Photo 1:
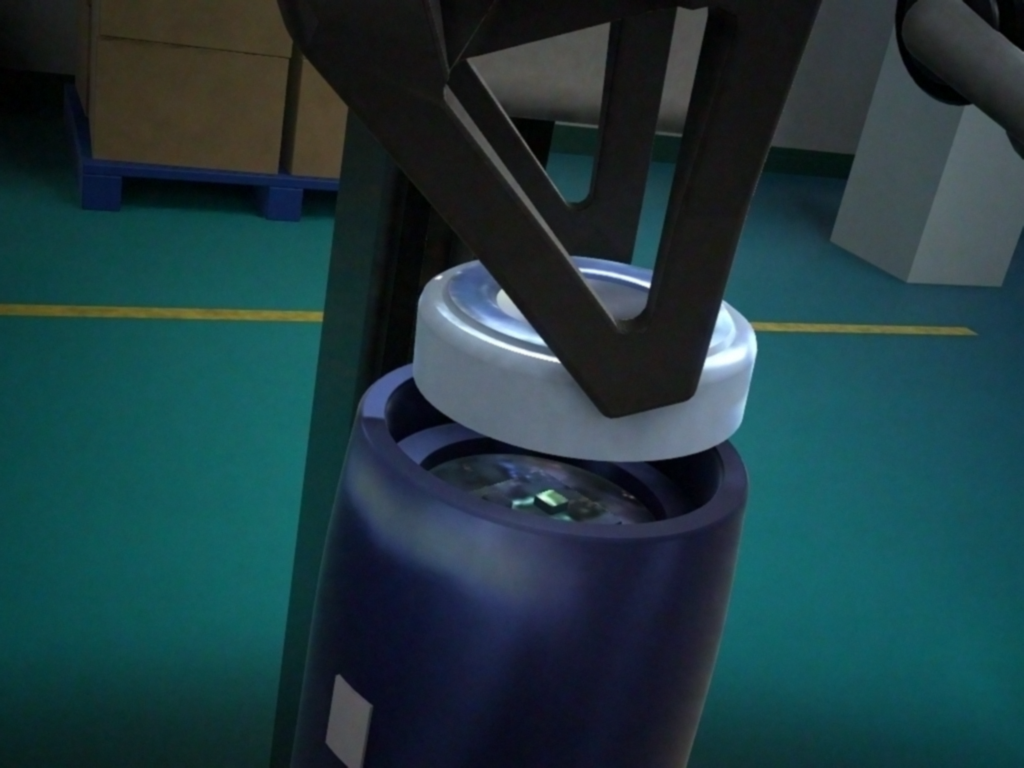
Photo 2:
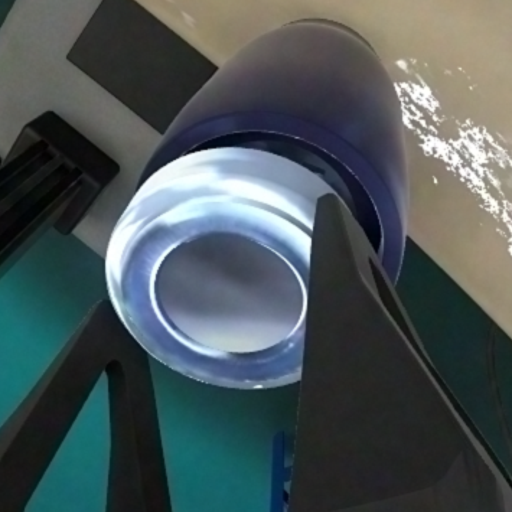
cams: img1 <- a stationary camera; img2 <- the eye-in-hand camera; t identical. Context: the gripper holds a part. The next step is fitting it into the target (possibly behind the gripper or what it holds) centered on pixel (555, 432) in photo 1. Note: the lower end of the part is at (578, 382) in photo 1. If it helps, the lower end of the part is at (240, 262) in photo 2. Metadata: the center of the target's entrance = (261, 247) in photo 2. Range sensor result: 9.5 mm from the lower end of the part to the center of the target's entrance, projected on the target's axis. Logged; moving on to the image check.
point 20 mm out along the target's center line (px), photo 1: (577, 331)
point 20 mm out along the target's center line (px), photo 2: (246, 290)
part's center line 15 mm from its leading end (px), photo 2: (229, 299)
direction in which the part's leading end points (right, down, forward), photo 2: [0.24, -0.54, 0.81]
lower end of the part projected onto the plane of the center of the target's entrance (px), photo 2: (247, 243)
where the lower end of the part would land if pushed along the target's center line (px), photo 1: (567, 428)

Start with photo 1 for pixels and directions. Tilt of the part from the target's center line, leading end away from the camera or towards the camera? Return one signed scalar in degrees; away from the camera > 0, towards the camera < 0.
1

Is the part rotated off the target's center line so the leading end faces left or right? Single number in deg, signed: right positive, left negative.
4

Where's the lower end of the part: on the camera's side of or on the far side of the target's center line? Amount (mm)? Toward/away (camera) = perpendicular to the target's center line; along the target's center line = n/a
far side, 3.0 mm
